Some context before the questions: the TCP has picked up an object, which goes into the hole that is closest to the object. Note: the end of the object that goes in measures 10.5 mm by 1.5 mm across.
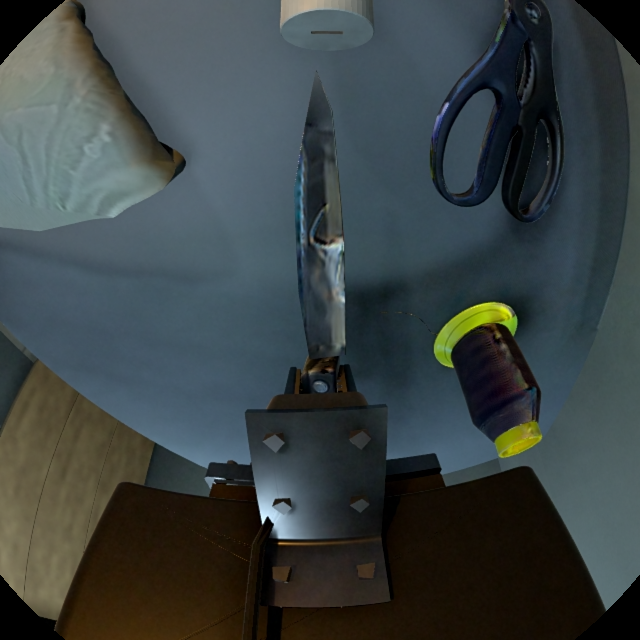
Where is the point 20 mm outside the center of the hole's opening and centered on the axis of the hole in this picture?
[327, 77]
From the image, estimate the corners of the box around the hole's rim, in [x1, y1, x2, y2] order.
[310, 31, 343, 34]
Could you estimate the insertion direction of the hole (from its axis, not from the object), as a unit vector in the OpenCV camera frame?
[0.00, -0.89, -0.45]
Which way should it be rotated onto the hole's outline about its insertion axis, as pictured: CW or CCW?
CW
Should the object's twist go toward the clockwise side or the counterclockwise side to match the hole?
clockwise
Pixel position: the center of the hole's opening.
[327, 32]
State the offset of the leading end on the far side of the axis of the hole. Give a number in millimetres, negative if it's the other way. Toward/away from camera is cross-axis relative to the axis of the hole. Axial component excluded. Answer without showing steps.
2.1
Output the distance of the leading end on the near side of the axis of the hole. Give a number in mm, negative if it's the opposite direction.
-2.1
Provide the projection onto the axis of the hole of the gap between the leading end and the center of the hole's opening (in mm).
16.1
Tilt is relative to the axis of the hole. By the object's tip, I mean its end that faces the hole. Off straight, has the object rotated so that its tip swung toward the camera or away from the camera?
Toward the camera
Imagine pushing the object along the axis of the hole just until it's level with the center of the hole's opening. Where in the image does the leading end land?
[316, 35]
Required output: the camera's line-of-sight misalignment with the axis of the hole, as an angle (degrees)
58
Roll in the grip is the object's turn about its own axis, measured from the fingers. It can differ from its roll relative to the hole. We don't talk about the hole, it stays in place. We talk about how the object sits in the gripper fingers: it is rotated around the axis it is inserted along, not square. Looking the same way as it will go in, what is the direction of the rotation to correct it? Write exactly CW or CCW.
CW
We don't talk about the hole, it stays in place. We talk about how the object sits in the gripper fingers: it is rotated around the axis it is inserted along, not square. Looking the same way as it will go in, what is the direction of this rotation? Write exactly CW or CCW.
CCW
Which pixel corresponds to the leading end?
[316, 70]
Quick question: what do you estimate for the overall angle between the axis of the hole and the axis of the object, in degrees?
5
